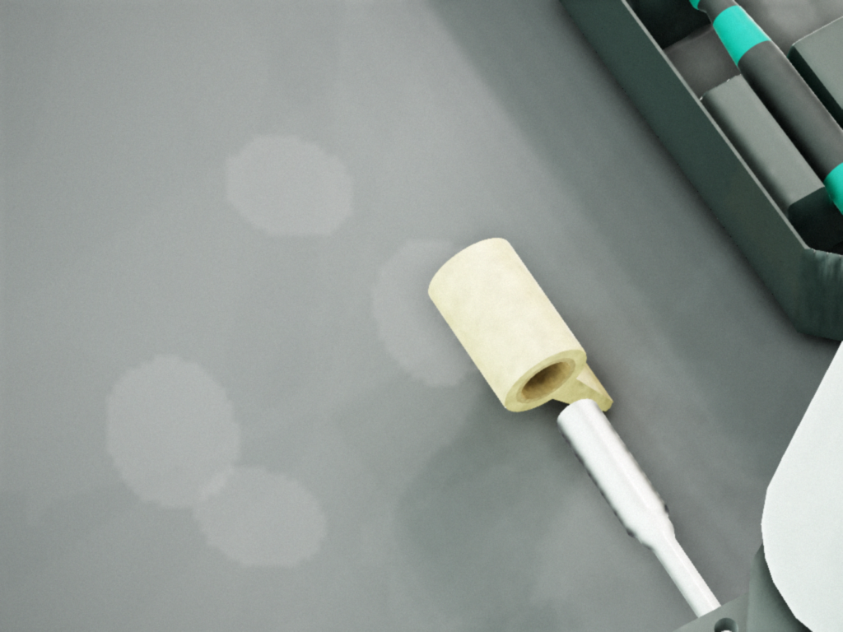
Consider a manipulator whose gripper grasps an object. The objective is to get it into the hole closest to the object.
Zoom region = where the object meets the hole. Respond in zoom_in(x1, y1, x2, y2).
zoom_in(500, 340, 720, 560)
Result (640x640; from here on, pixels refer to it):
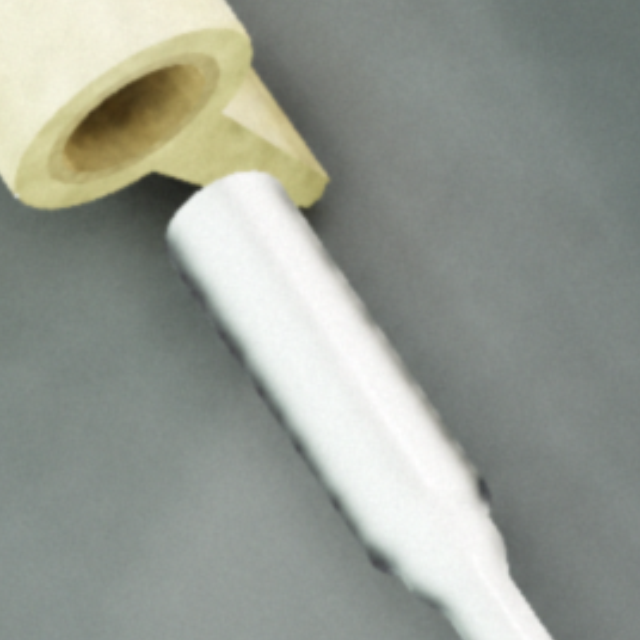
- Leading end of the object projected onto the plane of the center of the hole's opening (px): (154, 120)
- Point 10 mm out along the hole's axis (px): (205, 222)
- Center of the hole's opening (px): (133, 118)

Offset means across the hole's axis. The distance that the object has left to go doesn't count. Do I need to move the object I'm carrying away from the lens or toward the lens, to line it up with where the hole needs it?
I need to move it toward the lens.

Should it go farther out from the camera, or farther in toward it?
Farther in toward the camera, 2.4 mm.
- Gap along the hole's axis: 0.0098 m
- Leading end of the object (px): (224, 220)

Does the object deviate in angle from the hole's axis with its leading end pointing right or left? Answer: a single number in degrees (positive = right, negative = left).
1

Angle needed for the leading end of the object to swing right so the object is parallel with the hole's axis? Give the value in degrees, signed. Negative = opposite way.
-1
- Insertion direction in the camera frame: [-0.51, -0.75, 0.42]

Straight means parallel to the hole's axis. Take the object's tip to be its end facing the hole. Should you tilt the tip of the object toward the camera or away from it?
toward

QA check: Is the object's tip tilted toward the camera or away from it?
The tip is tilted 13° away from the camera.
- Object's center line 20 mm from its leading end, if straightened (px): (369, 431)
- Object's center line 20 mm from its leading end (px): (350, 408)
